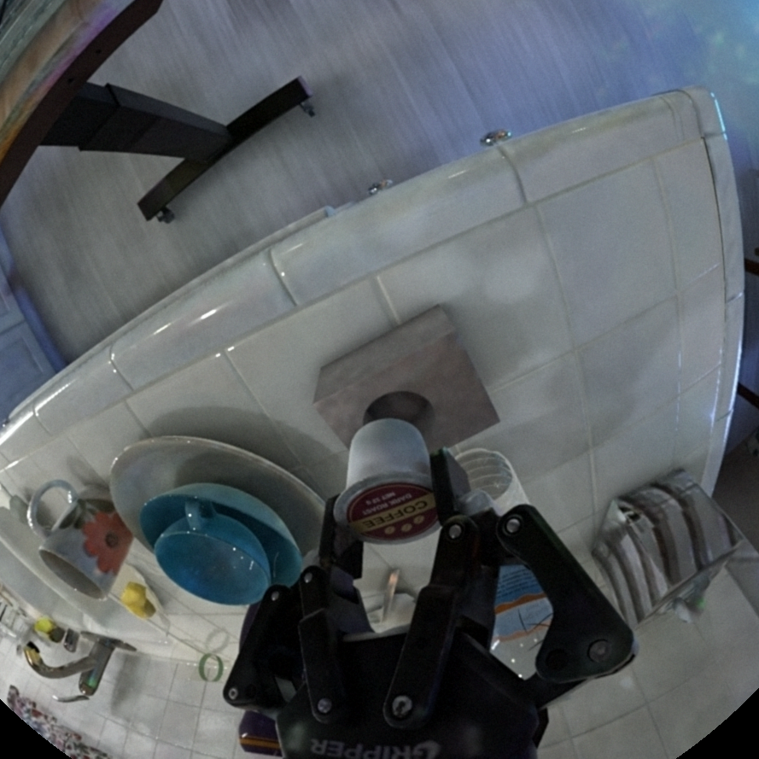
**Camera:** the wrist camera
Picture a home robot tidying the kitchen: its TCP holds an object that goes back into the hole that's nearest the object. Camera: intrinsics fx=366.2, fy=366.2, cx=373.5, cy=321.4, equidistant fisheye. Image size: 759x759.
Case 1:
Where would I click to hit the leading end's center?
(387, 445)
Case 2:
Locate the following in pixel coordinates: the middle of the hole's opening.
(399, 422)
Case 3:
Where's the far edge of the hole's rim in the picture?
(402, 449)
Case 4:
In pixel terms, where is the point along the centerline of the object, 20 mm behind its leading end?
(390, 472)
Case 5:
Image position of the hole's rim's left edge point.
(363, 426)
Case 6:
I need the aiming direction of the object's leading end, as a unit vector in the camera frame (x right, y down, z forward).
[-0.04, -0.37, 0.93]
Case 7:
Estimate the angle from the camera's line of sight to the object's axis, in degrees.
41
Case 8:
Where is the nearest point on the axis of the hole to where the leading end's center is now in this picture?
(403, 444)
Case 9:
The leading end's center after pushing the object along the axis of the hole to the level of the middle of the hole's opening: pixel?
(385, 423)
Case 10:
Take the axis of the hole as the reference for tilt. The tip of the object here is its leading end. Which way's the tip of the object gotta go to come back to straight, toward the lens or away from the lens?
Away
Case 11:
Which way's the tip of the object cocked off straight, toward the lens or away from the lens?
Toward
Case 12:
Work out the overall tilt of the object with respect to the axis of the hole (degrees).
2
